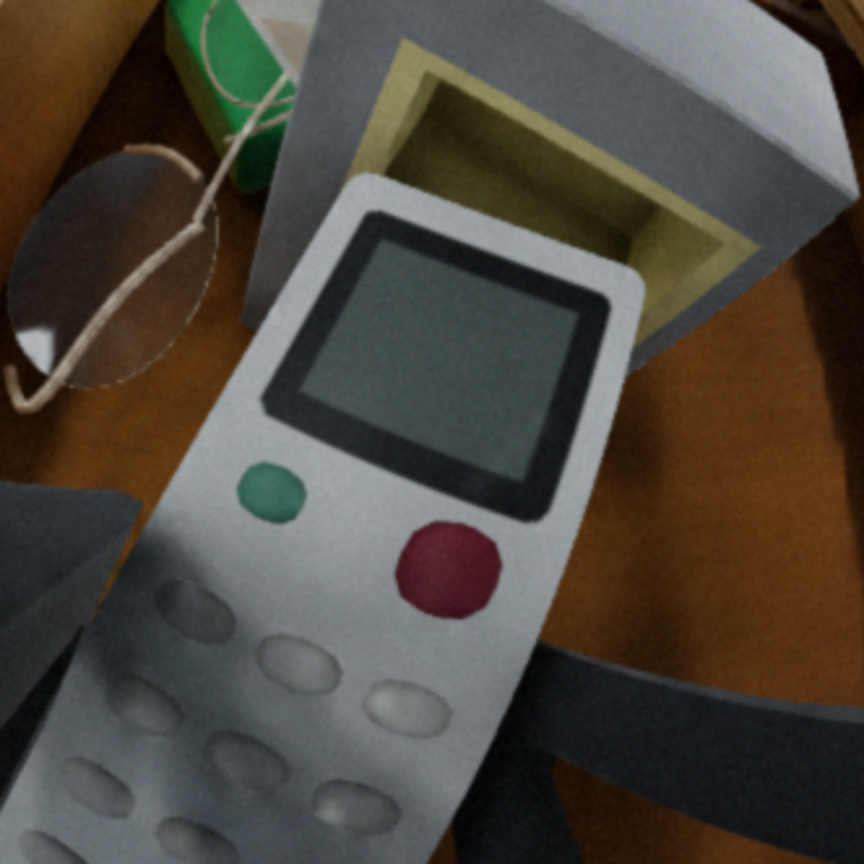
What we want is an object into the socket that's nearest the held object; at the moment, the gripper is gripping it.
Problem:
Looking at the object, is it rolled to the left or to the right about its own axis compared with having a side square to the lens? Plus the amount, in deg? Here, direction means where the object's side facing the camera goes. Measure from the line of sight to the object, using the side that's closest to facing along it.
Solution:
left, 2.0°

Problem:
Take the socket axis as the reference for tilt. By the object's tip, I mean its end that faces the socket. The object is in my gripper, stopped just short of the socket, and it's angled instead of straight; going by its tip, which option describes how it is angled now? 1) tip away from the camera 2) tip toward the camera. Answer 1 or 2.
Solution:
2

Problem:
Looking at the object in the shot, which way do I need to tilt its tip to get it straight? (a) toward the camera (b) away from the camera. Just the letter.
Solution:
b

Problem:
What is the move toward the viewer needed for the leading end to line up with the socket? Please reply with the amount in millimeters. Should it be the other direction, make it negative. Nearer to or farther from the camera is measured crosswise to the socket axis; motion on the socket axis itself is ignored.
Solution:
7.2

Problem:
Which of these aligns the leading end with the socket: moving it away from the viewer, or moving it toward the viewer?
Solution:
toward

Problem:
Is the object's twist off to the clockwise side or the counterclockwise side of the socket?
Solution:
counterclockwise

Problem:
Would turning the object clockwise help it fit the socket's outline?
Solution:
Yes.
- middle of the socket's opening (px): (533, 223)
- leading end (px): (487, 266)
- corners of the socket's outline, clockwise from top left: (425, 69), (725, 243), (611, 337), (365, 201)
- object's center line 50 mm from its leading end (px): (331, 609)
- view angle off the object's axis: 59.6°
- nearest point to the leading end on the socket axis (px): (525, 244)
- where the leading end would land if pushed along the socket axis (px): (495, 245)
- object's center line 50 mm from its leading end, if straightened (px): (327, 607)
